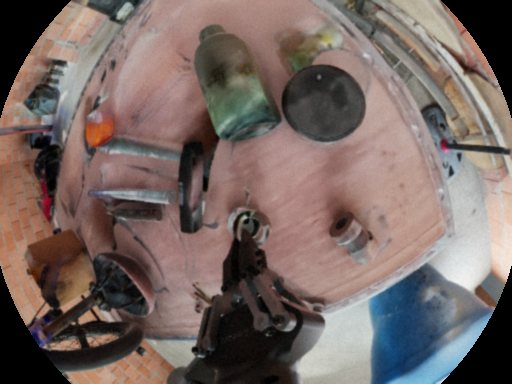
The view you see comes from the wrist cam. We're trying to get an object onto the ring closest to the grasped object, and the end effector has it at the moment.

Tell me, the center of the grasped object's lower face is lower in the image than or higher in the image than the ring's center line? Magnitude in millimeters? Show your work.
Leading end at [253, 226], ring at [242, 225]
Gap along the axis ≈ 5.5 mm
Pushed straight on, it lands at [255, 225]
Its miss has a component of 1.8 px up in the image
Scale that way ≈ 0.86 px/mm
Offset = 1.8 / 0.86 = 2.1 mm
So: higher, 2.1 mm
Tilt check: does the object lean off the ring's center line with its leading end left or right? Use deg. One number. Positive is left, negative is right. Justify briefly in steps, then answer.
Leading end at [253, 226]
10 mm back along its center line: [250, 229]
If it were straight, that would be at [250, 230]
The difference has a component of 0.2 px left
At about 0.99 px/mm, that's 0.2 / 0.99 = 0.2 mm
Its rear end leans asin(0.2 / 10) = 1° that way, so its leading end points right
So: -1
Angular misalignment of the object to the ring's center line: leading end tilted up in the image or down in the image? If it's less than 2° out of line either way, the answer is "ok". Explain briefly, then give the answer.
Leading end at [253, 226]
10 mm back along its center line: [250, 229]
If it were straight, that would be at [250, 230]
The difference has a component of 0.8 px up in the image
At about 0.93 px/mm, that's 0.8 / 0.93 = 0.9 mm
Its rear end leans asin(0.9 / 10) = 5° that way, so its leading end points down in the image
So: down
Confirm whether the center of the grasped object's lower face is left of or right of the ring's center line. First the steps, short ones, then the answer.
Leading end at [253, 226], ring at [242, 225]
Gap along the axis ≈ 5.5 mm
Pushed straight on, it lands at [255, 225]
Its miss has a component of 12.6 px right
Scale that way ≈ 0.9 px/mm
Offset = 12.6 / 0.9 = 14.0 mm
So: right
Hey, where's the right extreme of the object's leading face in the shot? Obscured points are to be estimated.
[271, 228]
